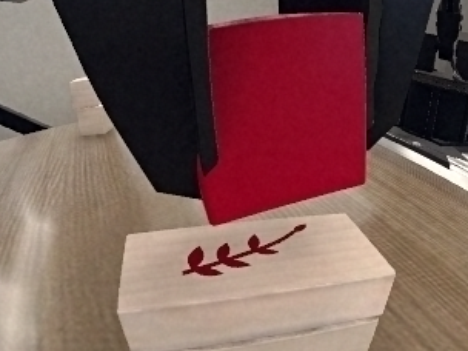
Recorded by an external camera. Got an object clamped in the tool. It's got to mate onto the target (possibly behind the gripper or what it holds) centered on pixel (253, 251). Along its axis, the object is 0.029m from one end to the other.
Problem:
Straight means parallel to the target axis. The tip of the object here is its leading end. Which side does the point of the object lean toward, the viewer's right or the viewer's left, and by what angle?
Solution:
The viewer's right, 10°
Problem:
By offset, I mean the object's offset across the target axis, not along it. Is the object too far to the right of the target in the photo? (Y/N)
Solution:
Y
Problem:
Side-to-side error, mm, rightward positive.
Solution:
2.5 mm
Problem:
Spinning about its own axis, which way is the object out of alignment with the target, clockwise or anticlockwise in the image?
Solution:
It's out anticlockwise.
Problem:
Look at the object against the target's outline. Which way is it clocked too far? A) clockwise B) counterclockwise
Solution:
B
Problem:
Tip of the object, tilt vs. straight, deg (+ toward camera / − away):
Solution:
-5°
